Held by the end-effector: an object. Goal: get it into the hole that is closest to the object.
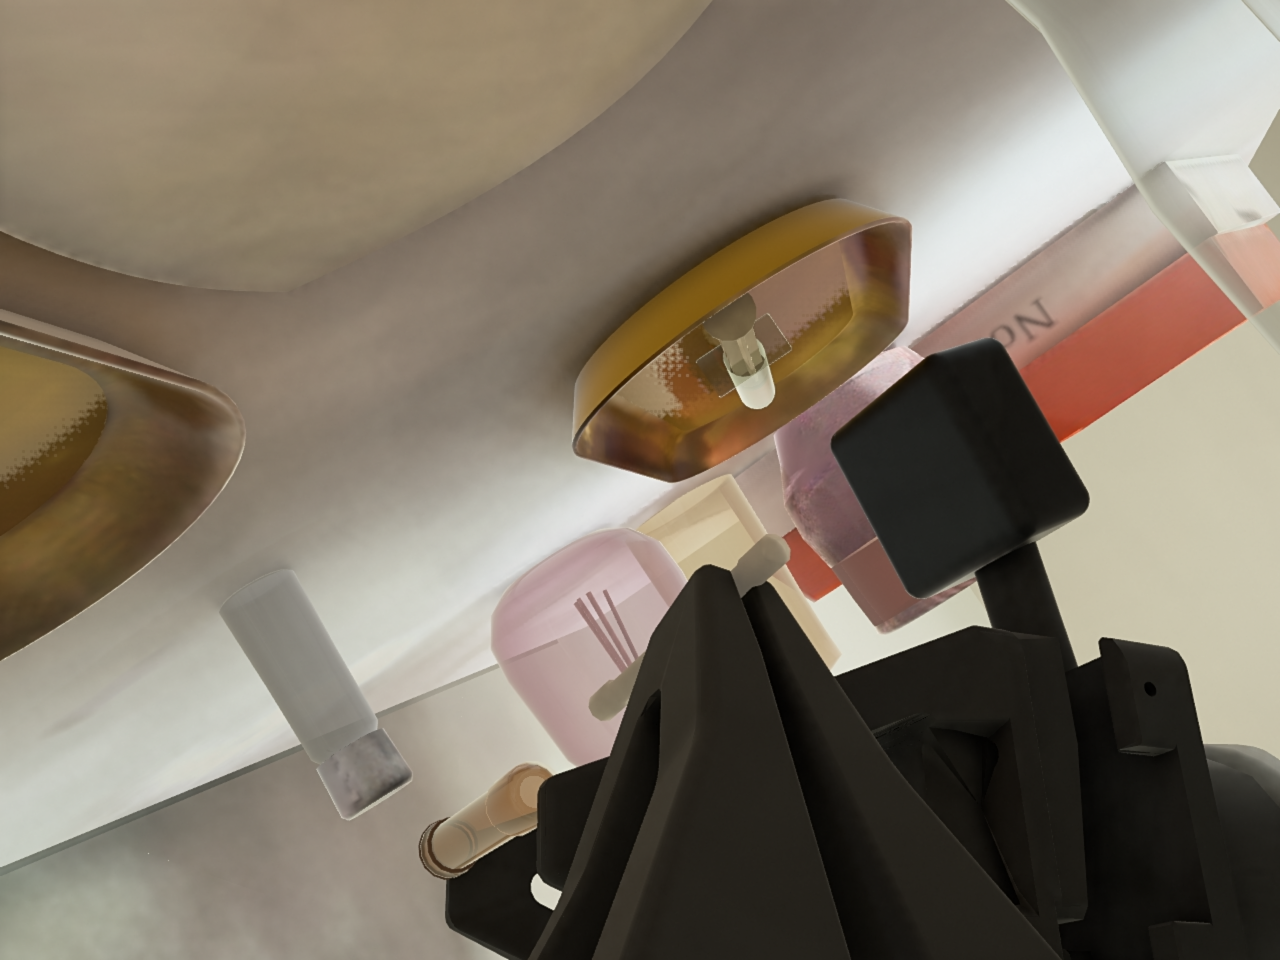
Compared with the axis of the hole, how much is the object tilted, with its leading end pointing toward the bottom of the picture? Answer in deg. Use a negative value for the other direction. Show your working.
Leading end at [602, 706]
50 mm back along its center line: [774, 549]
If it were straight, that would be at [773, 551]
The difference has a component of 2.4 px toward the top of the picture
At about 8.63 px/mm, that's 2.4 / 8.63 = 0.3 mm
Its back end leans asin(0.3 / 50) = 0° that way
Final answer: 0

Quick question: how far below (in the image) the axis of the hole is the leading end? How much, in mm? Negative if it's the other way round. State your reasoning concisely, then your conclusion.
Leading end at [602, 706], hole at [534, 792]
Gap along the axis ≈ 24.6 mm
Pushed straight in, it lands at [543, 760]
Its miss has a component of 32.8 px toward the top of the picture
Scale that way ≈ 6.67 px/mm
Offset = 32.8 / 6.67 = 4.9 mm
Final answer: -4.9

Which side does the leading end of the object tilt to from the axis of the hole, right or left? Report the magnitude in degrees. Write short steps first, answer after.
Leading end at [602, 706]
50 mm back along its center line: [774, 549]
If it were straight, that would be at [773, 551]
The difference has a component of 1.1 px right
At about 8.75 px/mm, that's 1.1 / 8.75 = 0.1 mm
Its back end leans asin(0.1 / 50) = 0° that way
Final answer: 0°

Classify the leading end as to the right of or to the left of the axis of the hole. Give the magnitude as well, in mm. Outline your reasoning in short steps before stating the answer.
Leading end at [602, 706], hole at [534, 792]
Gap along the axis ≈ 24.6 mm
Pushed straight in, it lands at [543, 760]
Its miss has a component of 7.4 px right
Scale that way ≈ 6.53 px/mm
Offset = 7.4 / 6.53 = 1.1 mm
Final answer: 1.1 mm right
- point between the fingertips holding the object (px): [711, 603]
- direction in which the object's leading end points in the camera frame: [-0.38, 0.46, 0.80]
